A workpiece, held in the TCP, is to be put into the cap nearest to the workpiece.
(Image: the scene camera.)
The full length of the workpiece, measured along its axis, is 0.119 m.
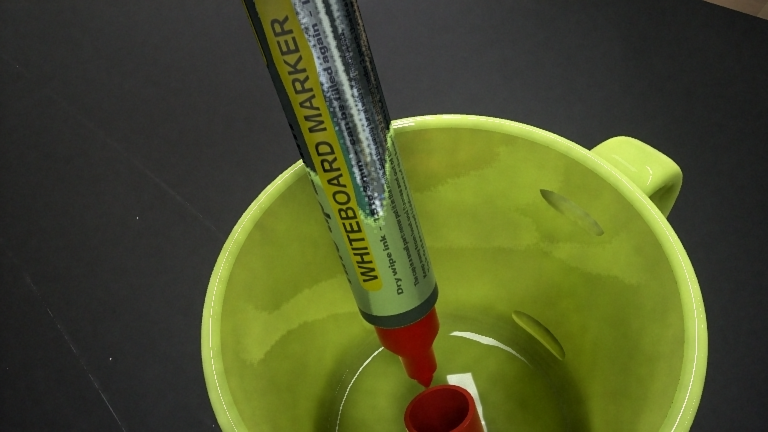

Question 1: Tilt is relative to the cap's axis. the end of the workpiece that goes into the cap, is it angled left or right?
left
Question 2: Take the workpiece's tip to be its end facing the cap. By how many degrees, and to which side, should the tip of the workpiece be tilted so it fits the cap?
2° to the right
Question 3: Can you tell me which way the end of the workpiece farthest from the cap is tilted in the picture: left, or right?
Right
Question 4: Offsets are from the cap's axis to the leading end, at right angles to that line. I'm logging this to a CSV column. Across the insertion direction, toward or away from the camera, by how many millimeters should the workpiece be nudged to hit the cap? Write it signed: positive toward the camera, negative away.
2
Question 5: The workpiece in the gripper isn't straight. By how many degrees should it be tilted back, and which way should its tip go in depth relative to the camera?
6°, tip toward the camera
